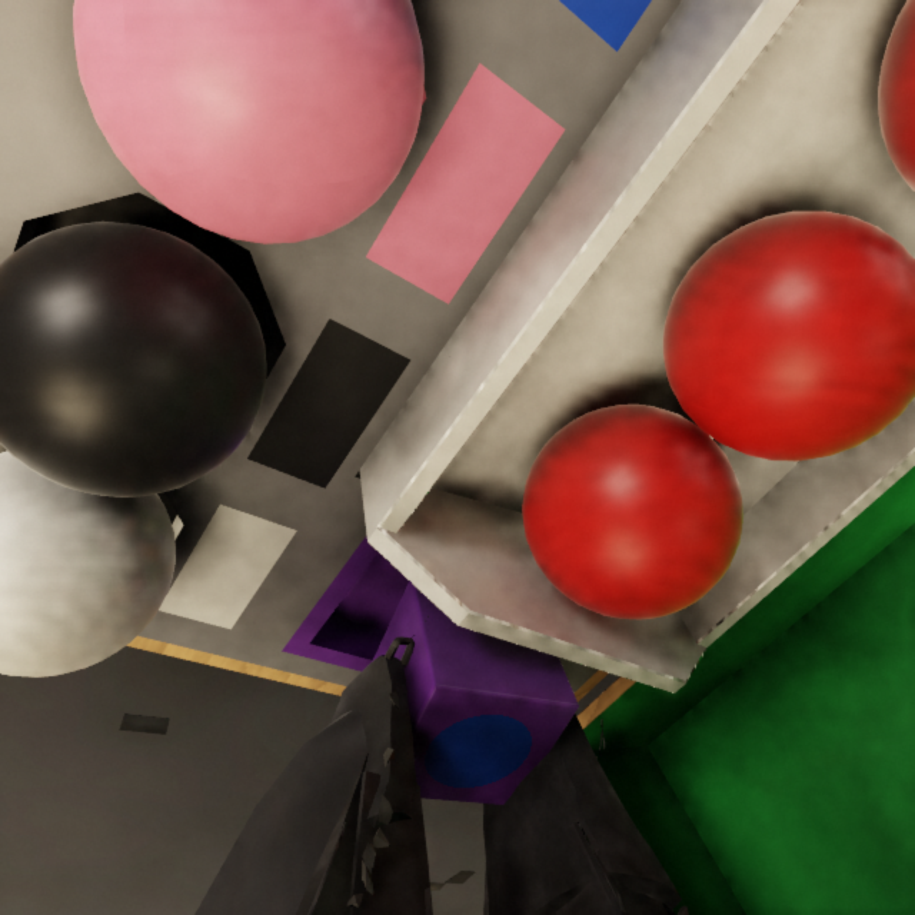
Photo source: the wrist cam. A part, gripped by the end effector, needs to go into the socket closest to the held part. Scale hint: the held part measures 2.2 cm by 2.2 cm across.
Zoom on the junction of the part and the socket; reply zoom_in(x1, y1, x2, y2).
zoom_in(240, 440, 690, 890)
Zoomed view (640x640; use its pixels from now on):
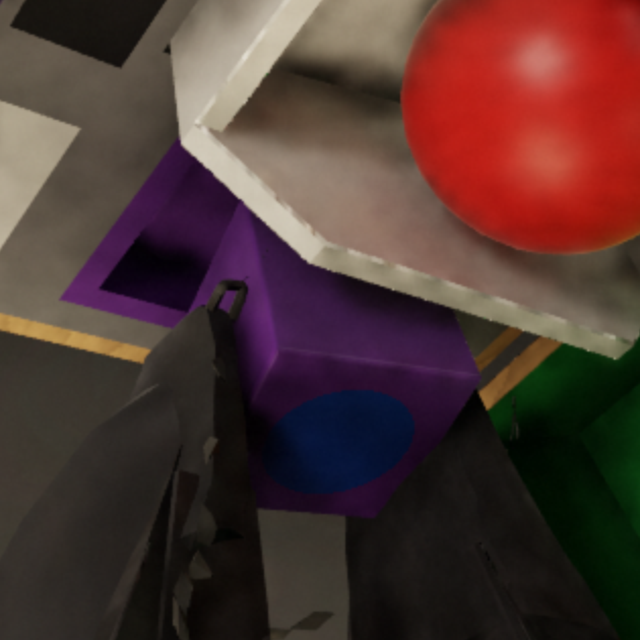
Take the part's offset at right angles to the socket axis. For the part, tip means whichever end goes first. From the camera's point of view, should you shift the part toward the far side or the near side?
The far side
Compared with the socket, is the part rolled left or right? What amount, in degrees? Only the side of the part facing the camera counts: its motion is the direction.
11° left
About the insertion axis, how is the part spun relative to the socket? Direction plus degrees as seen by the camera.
CCW 11°
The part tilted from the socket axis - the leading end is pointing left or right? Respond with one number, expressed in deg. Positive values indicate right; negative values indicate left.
-1
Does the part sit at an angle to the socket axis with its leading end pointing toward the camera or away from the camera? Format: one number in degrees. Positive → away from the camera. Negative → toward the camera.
6
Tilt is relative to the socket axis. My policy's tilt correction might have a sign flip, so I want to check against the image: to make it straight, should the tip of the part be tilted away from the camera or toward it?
The tip should be tilted toward the camera.
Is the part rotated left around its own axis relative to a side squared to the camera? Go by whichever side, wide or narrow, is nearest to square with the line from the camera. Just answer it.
No
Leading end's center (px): (298, 279)
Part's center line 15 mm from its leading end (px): (324, 384)
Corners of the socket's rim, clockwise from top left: (202, 150), (378, 215), (267, 335), (95, 287)
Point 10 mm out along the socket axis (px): (248, 317)
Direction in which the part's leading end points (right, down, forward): [-0.19, -0.50, 0.85]
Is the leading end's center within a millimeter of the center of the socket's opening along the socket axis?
No
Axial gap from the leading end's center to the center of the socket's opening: 8 mm
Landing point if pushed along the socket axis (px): (286, 227)
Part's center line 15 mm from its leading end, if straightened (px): (322, 394)
